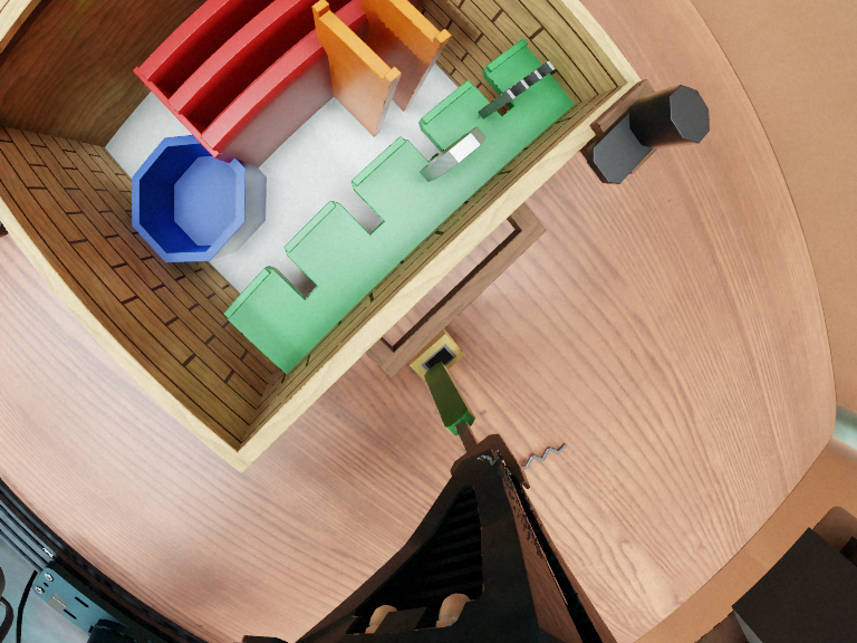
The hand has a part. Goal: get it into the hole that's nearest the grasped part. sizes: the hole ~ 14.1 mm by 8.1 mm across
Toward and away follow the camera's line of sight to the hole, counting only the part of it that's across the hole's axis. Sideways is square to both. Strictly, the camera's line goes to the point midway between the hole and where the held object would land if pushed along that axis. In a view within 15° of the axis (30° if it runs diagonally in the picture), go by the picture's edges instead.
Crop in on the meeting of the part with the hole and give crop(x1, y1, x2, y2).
crop(380, 310, 500, 430)
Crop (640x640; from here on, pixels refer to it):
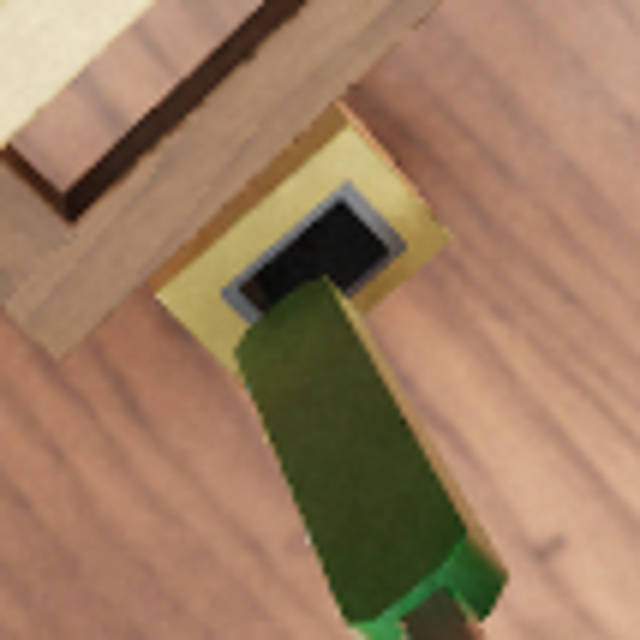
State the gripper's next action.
Move the part 4.7 mm to the right and 1.7 mm nearer to the camera. Then slide it straight in.
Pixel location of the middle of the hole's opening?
[314, 269]
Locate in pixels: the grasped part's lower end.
[292, 326]
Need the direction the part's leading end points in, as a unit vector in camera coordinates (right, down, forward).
[-0.16, -0.24, 0.96]
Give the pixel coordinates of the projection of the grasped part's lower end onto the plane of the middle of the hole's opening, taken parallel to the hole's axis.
[281, 305]
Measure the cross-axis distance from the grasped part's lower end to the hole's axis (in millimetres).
5.0 mm
